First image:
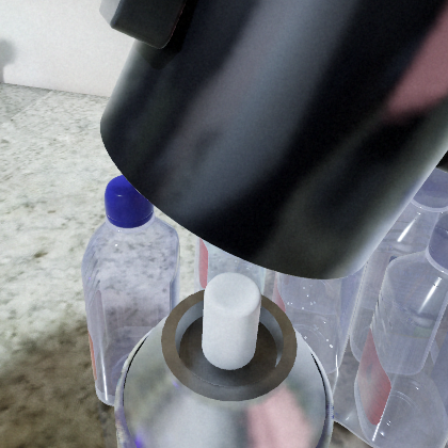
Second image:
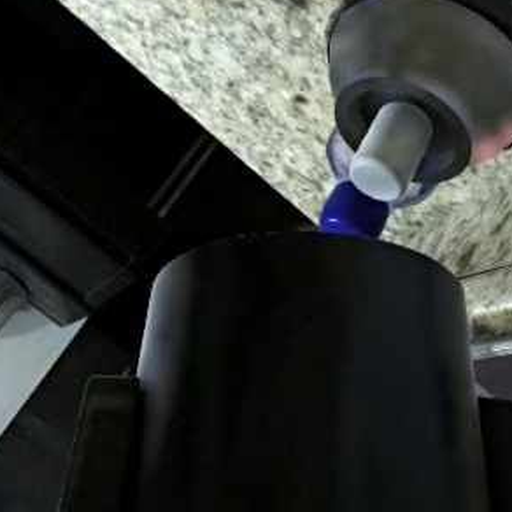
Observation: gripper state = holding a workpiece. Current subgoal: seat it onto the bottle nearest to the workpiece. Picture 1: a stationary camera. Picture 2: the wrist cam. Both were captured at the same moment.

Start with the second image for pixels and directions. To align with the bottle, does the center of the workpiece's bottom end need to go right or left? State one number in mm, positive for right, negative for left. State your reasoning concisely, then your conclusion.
Leading end at (308, 304), bottle at (374, 182)
Gap along the axis ≈ 28.3 mm
Pushed straight on, it lands at (372, 181)
Its miss has a component of 2.6 px left
Scale that way ≈ 5.23 px/mm
Offset = 2.6 / 5.23 = 0.5 mm
So: 0.5

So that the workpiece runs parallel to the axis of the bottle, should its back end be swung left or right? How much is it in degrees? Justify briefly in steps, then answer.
Leading end at (308, 304)
20 mm back along its center line: (304, 434)
If it were straight, that would be at (250, 418)
The difference has a component of 56.3 px right
At about 6.81 px/mm, that's 56.3 / 6.81 = 8.3 mm
Its back end leans asin(8.3 / 20) = 25° that way, so its leading end points left
So: left, 25 deg
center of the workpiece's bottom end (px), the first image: (239, 173)
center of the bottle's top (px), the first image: (232, 290)
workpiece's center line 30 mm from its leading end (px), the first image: (326, 20)
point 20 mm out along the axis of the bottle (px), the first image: (239, 212)
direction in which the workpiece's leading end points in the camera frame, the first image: [-0.45, 0.83, 0.33]
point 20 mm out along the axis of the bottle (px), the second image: (331, 266)
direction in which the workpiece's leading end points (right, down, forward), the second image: [0.01, -0.77, 0.64]
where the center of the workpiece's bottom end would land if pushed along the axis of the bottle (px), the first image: (230, 289)

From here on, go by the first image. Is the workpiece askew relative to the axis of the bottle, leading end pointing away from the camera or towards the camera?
towards

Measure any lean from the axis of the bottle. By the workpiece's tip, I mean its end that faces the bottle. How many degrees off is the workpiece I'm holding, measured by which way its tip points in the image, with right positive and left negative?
-23°
